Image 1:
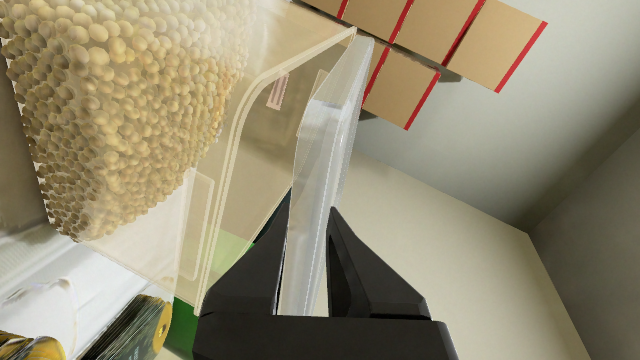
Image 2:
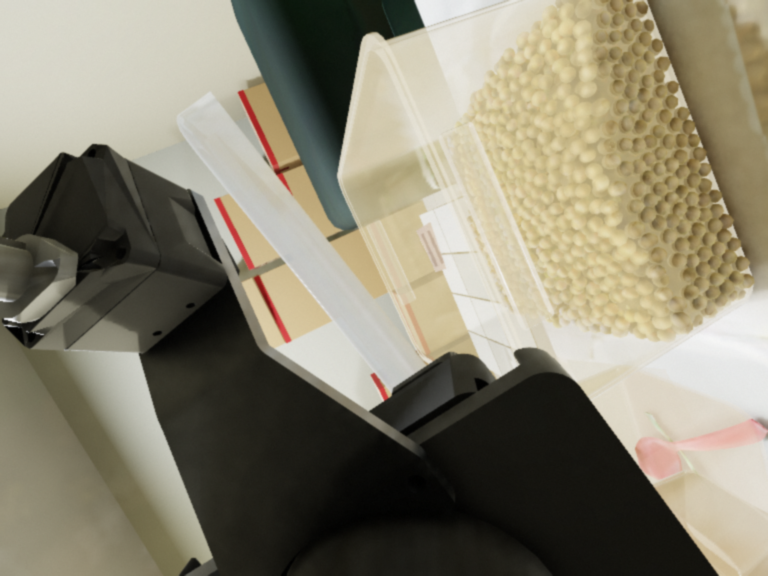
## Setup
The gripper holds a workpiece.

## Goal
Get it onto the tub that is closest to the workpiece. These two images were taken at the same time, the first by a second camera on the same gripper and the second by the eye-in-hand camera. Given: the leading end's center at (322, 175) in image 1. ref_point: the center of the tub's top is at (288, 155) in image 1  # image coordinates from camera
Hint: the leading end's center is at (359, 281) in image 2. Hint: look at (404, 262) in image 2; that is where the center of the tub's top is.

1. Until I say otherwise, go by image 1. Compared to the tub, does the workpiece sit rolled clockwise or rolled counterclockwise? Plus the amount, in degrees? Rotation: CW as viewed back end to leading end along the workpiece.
Clockwise, 1 degree
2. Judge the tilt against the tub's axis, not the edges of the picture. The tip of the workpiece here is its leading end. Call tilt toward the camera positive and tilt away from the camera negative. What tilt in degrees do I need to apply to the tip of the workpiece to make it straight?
+3°
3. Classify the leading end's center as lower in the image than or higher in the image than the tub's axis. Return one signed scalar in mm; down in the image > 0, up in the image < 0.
3
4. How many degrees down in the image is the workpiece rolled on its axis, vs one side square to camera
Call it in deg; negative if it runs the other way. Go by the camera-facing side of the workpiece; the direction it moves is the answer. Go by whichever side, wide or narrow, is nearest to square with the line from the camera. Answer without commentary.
33
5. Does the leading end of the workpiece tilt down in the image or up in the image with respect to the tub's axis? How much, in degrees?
Down, 14 degrees
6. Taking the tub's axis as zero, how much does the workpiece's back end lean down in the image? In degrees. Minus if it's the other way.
-14
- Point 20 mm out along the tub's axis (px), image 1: (306, 164)
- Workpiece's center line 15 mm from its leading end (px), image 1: (338, 179)
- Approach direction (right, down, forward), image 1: [-0.89, -0.45, 0.04]
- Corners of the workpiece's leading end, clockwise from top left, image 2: (193, 70), (521, 486), (414, 352), (290, 194)
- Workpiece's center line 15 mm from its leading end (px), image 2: (343, 293)
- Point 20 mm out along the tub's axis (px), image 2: (381, 273)
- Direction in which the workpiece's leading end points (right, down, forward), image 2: [0.78, -0.62, 0.04]
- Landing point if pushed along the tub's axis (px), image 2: (403, 259)
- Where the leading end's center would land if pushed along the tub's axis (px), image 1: (286, 157)
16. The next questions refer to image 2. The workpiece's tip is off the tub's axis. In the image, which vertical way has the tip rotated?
Up
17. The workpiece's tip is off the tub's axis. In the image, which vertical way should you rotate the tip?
Down
